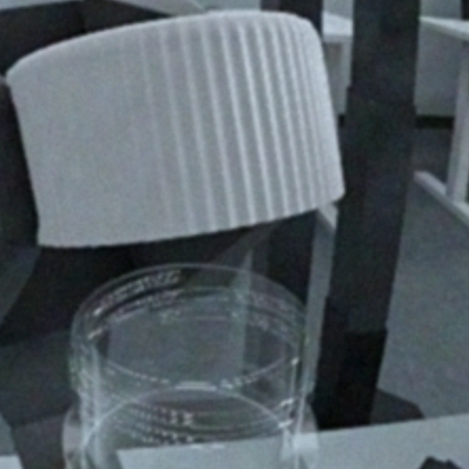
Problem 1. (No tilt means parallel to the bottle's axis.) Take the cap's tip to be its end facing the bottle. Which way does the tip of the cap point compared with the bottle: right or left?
Right

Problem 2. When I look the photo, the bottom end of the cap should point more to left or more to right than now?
left

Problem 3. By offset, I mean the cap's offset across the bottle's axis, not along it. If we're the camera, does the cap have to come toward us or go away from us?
away from us

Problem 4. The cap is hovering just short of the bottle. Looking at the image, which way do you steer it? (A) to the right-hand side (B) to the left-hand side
A

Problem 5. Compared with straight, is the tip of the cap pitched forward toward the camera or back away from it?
The tip is pitched forward toward the camera.

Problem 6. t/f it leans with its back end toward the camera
false

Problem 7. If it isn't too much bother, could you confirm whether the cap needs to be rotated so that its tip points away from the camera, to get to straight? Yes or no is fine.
Yes
